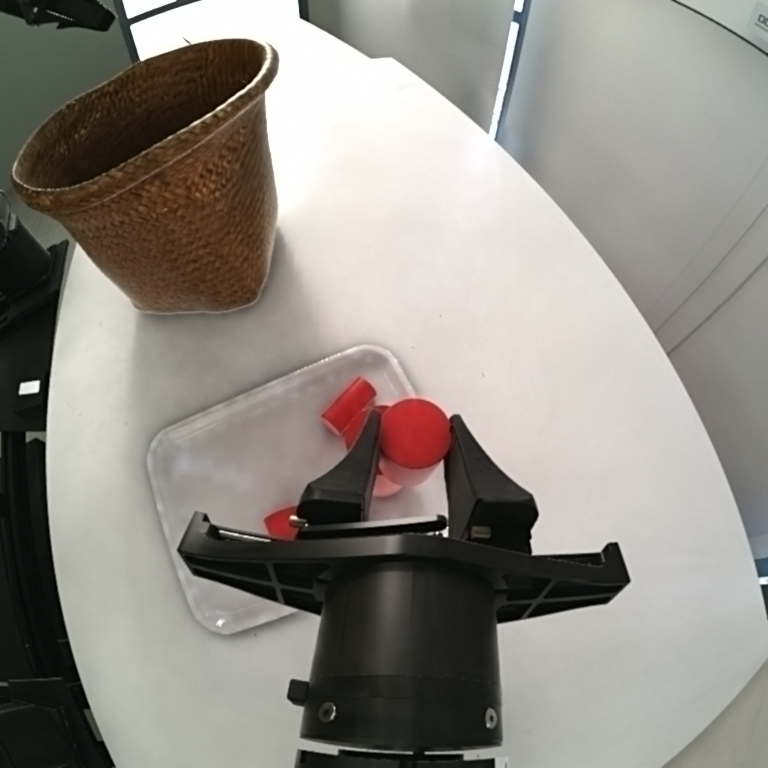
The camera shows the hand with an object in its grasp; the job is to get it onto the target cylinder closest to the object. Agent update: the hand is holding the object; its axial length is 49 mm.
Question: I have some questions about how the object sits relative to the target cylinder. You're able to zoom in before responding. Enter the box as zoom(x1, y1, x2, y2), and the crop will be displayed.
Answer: zoom(300, 340, 540, 580)
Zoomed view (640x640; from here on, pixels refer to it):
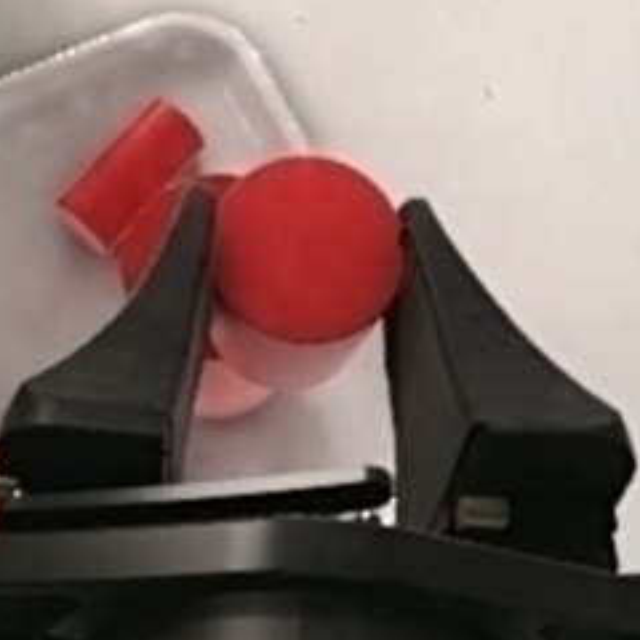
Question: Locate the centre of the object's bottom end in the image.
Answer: (286, 313)
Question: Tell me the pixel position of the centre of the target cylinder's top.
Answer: (219, 264)
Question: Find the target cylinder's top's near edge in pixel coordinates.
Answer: (201, 359)
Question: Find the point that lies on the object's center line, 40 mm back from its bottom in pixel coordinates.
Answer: (303, 261)
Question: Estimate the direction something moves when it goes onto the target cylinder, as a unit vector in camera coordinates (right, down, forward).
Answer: [-0.02, 0.43, 0.90]
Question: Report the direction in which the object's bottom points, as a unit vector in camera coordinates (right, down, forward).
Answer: [-0.02, 0.42, 0.91]
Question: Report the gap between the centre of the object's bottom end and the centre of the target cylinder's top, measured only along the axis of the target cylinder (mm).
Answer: 4.5 mm
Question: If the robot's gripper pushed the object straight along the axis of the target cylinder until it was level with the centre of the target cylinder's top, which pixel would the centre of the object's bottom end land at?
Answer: (285, 318)
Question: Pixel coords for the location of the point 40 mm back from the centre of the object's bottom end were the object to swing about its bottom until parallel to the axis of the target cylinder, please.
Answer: (303, 260)
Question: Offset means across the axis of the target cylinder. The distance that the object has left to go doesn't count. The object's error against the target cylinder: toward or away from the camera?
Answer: Toward
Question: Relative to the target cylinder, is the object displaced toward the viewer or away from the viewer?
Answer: Toward the viewer
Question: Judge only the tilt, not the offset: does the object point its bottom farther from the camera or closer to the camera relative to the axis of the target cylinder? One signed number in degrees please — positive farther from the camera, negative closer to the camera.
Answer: 0
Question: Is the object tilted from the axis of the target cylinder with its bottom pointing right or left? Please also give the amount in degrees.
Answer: 0 degrees
